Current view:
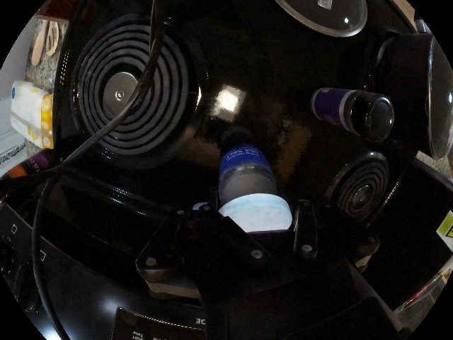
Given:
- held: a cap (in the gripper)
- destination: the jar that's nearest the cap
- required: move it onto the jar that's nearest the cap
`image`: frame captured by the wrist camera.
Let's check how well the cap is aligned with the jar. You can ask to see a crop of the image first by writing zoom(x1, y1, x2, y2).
zoom(170, 150, 310, 290)
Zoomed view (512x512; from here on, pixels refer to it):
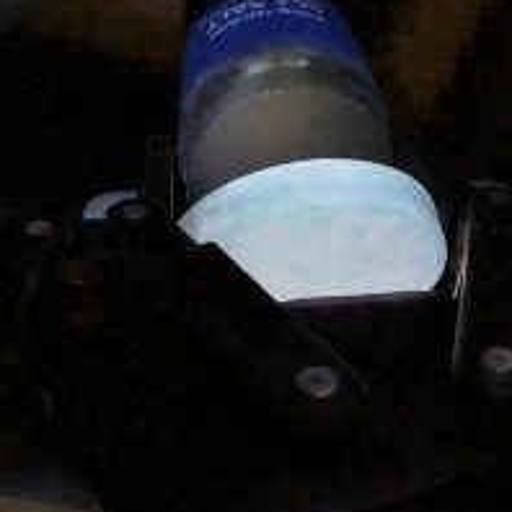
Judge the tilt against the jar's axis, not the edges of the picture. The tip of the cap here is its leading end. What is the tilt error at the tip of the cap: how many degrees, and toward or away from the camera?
13° toward the camera
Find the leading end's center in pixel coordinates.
(303, 250)
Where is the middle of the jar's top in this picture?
(292, 182)
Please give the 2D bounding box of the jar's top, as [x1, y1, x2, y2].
[186, 89, 395, 259]
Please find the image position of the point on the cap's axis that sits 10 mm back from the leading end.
(309, 286)
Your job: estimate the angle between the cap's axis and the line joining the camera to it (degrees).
57°
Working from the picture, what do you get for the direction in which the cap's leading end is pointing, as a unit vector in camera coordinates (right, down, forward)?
[-0.05, -0.64, 0.77]
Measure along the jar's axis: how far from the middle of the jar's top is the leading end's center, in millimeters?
27.0 mm
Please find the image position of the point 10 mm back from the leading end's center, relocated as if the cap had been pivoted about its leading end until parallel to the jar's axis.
(308, 280)
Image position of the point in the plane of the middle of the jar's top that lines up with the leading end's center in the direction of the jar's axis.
(290, 183)
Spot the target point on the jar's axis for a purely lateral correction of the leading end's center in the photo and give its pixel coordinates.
(305, 249)
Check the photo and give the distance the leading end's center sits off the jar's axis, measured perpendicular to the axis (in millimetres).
0.6 mm
